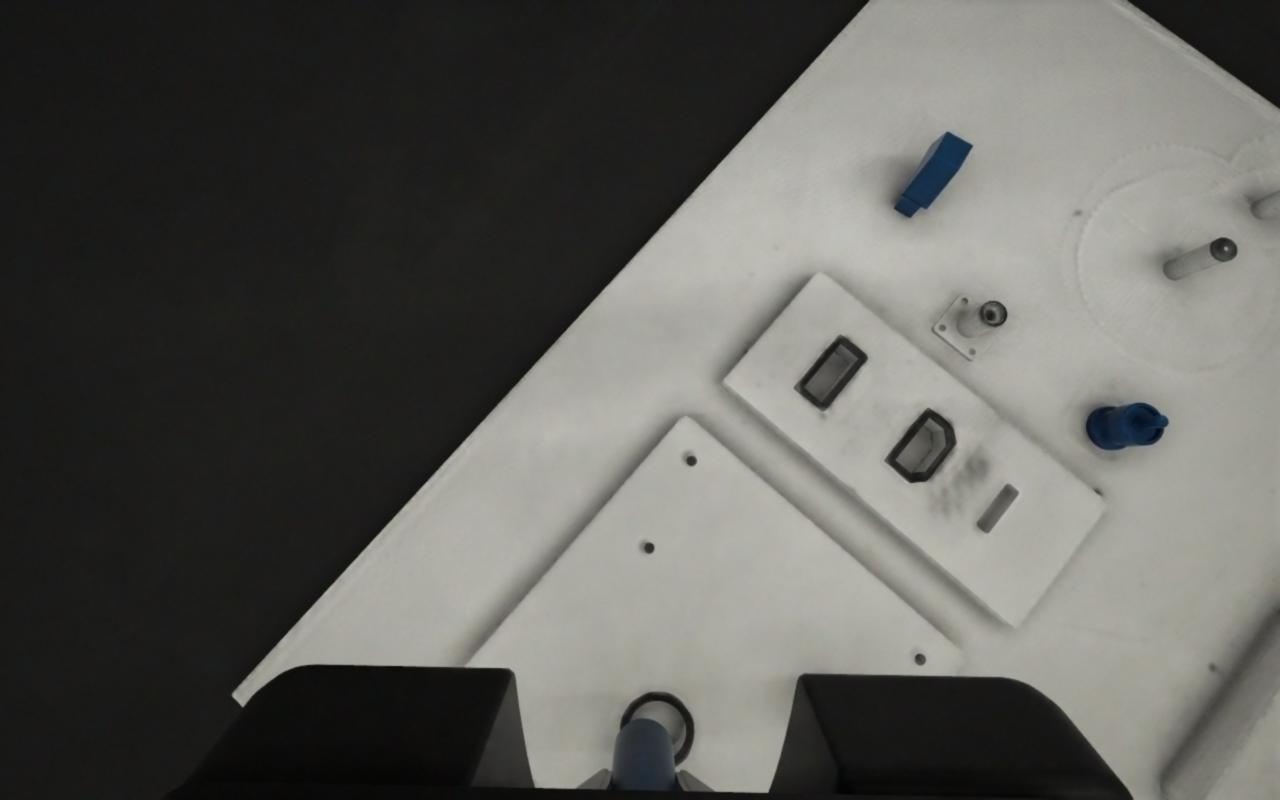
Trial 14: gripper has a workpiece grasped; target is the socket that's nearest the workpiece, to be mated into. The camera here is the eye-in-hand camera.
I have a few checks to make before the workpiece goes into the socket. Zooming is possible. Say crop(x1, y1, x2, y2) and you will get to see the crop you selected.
crop(570, 630, 720, 780)
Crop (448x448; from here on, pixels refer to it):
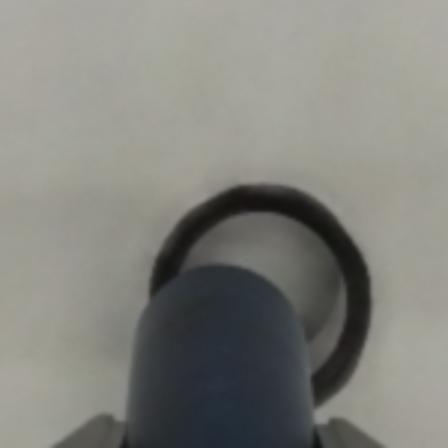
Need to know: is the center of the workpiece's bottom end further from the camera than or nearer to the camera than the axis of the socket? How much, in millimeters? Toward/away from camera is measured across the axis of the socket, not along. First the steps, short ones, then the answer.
Leading end at (219, 354), socket at (260, 303)
Gap along the axis ≈ 13.9 mm
Pushed straight in, it lands at (218, 295)
Its miss has a component of 10.4 px nearer to the camera
Scale that way ≈ 10.88 px/mm
Offset = 10.4 / 10.88 = 1.0 mm
So: 1.0 mm nearer
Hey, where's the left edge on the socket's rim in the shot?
(173, 308)
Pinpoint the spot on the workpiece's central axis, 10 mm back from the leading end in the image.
(219, 406)
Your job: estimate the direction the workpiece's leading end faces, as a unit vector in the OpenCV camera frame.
[0.00, 0.13, 0.99]
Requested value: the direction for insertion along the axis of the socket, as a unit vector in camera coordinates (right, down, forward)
[0.00, 0.15, 0.99]
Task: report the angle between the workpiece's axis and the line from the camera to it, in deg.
22
